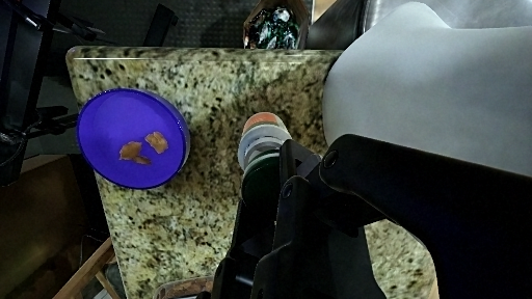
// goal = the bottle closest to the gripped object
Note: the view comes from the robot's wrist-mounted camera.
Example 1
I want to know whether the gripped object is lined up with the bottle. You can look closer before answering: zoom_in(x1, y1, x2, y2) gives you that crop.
zoom_in(190, 70, 360, 240)
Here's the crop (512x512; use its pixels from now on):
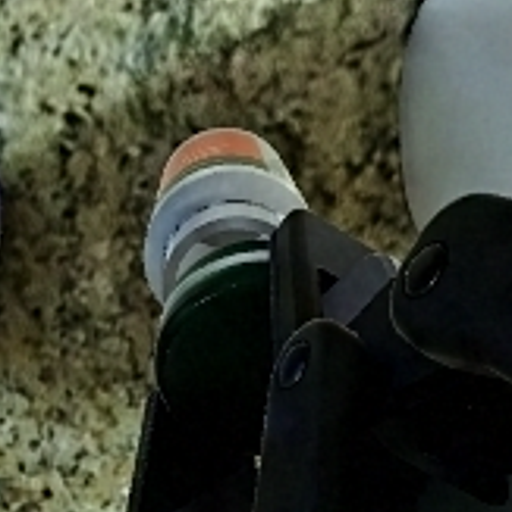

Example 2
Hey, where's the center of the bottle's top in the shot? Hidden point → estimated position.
(236, 287)

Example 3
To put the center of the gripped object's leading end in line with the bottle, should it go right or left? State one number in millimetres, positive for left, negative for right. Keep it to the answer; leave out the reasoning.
5.0

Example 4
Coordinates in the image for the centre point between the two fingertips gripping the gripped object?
(260, 326)

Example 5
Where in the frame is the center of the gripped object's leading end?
(266, 329)

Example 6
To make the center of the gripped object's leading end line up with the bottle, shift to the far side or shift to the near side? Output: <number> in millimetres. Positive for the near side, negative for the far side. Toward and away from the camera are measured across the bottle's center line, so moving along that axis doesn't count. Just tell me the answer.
-7.5

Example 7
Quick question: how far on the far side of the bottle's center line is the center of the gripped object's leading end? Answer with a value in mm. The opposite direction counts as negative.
-7.5

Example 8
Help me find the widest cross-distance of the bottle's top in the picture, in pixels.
148

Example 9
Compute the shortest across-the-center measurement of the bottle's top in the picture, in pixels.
135

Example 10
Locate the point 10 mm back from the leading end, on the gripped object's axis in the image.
(267, 363)

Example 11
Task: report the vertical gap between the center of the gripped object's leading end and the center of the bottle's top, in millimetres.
40.5

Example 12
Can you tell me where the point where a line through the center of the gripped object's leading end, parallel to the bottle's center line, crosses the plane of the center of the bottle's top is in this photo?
(252, 256)

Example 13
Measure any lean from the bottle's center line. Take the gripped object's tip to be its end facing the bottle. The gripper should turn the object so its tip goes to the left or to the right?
So the tip goes to the left.

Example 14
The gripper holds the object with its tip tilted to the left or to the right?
The tip is tilted to the right.

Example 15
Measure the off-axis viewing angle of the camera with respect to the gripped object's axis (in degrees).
37

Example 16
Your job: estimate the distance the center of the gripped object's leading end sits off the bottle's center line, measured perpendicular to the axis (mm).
9.1

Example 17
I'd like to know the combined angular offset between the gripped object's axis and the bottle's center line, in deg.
11
